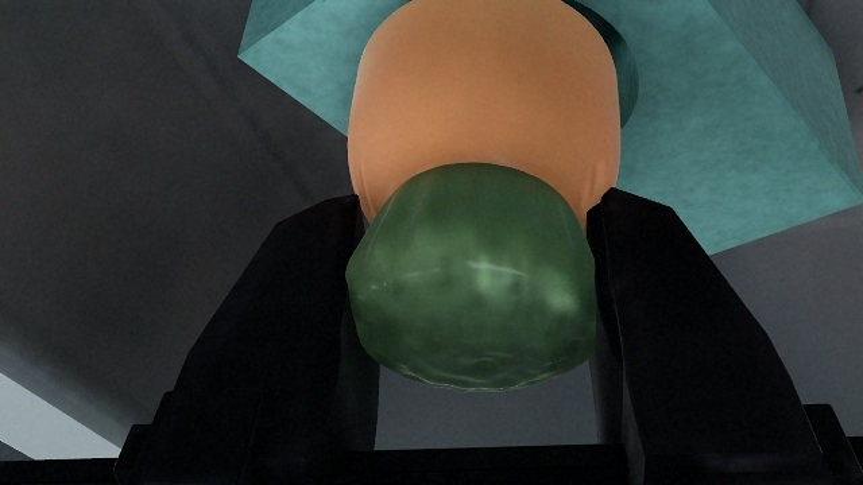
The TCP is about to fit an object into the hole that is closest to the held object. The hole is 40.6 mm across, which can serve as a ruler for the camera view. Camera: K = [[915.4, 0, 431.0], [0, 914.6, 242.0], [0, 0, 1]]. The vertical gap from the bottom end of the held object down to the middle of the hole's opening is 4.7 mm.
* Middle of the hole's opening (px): (505, 90)
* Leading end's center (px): (487, 86)
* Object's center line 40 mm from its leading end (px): (471, 320)
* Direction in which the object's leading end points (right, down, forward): [0.08, -0.80, 0.59]
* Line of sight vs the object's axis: 44 degrees
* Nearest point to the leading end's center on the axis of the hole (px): (504, 113)
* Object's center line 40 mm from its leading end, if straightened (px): (472, 327)
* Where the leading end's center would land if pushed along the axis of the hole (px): (488, 62)
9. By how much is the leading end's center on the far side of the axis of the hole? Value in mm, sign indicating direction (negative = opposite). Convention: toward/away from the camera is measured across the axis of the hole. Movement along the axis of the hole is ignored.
-6
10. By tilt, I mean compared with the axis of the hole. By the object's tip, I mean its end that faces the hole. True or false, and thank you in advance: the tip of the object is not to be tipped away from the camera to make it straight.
True
